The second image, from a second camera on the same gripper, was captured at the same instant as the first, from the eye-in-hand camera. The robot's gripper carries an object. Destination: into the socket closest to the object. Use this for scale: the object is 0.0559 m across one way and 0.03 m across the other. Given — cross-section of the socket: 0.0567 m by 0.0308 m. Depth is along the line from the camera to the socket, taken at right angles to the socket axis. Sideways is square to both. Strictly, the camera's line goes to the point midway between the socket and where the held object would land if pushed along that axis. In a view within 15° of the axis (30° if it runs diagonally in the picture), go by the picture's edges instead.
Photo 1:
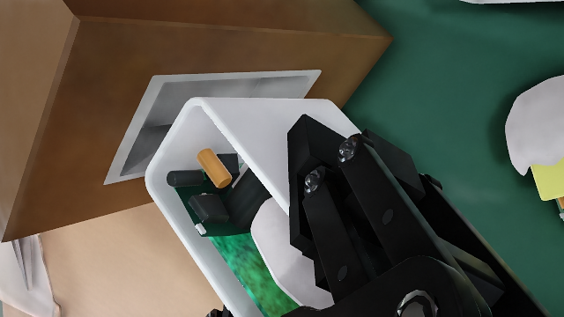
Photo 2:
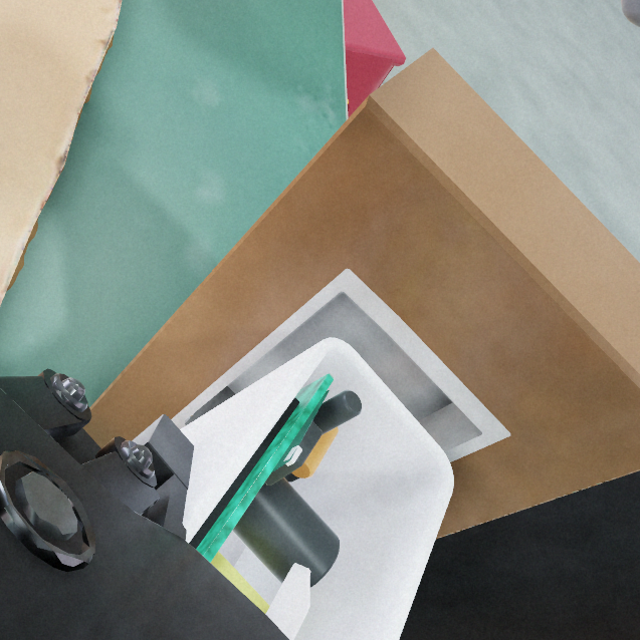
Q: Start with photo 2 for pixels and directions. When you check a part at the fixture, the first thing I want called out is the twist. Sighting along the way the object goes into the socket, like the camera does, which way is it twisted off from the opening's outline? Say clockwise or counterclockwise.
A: clockwise

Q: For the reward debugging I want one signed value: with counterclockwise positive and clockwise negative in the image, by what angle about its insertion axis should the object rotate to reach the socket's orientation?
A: 4.3°

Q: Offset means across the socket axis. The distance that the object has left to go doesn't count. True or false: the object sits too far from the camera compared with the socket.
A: True

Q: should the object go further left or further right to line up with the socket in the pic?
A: further right

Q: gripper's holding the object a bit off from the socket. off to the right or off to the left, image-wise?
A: to the left
